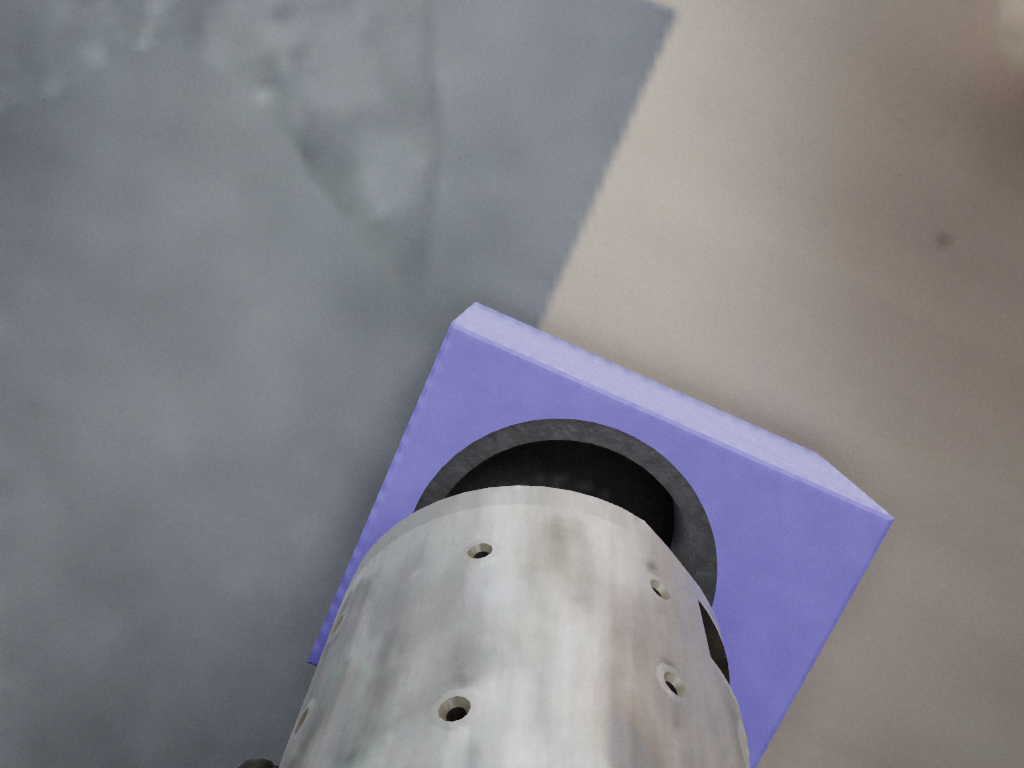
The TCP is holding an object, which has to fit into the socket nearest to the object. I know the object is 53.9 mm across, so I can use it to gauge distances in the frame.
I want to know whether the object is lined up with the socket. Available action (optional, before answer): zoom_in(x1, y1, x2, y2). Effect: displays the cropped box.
zoom_in(360, 158, 970, 768)
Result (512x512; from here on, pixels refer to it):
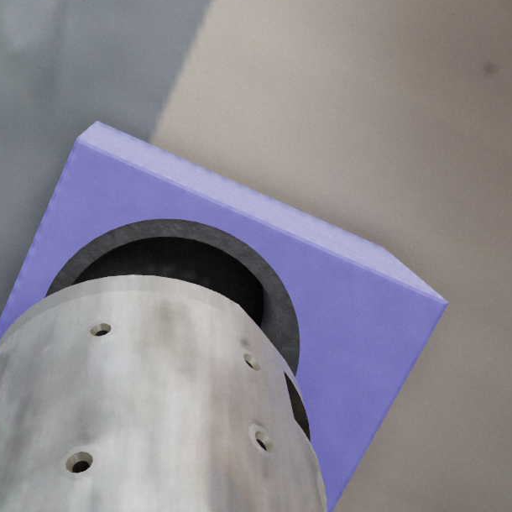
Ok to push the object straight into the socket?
No. Tilt the object's rear end 14 degrees towards the camera, pivoting on its leading end. Shift the object 4.9 mm right and 8.8 mm away from the camera. Then push it straight in.
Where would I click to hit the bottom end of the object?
(140, 411)
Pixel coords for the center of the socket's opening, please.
(166, 347)
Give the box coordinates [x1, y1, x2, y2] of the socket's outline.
[53, 236, 281, 452]
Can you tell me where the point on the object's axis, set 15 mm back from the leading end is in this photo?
(135, 480)
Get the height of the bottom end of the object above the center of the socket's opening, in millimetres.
48.7 mm
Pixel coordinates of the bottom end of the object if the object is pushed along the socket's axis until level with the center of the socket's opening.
(147, 311)
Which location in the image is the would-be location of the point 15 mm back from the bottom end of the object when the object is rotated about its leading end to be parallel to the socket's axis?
(136, 460)
